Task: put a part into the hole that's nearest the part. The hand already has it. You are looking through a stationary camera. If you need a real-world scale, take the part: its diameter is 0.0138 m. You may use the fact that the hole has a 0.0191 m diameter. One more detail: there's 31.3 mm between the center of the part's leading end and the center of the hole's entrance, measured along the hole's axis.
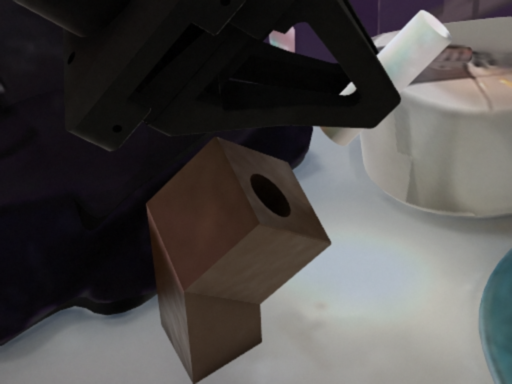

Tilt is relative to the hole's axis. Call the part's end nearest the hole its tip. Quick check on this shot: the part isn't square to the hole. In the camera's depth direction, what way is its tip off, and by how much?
Away from the camera, 4.4°
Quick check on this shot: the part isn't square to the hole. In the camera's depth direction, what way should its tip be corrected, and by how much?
Toward the camera, 4.4°
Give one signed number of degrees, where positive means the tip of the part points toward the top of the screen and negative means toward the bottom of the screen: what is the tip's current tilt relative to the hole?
-2.9
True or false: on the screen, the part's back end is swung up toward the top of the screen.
True
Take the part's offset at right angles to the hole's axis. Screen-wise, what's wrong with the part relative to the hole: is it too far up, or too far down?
It's too far up on the screen.
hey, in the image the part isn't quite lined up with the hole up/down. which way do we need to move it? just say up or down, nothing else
down
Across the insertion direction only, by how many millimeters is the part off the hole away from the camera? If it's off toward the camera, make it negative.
+3 mm
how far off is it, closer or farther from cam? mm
farther, 3 mm
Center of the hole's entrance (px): [270, 195]
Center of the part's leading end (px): [332, 131]
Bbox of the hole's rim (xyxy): [250, 173, 290, 217]
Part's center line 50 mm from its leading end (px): [436, 25]
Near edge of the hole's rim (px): [262, 202]
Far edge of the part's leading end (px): [338, 126]
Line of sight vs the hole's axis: 66.8°
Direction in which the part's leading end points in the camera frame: [-0.61, 0.63, 0.47]
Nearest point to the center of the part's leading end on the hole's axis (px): [334, 137]
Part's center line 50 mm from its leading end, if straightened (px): [443, 29]
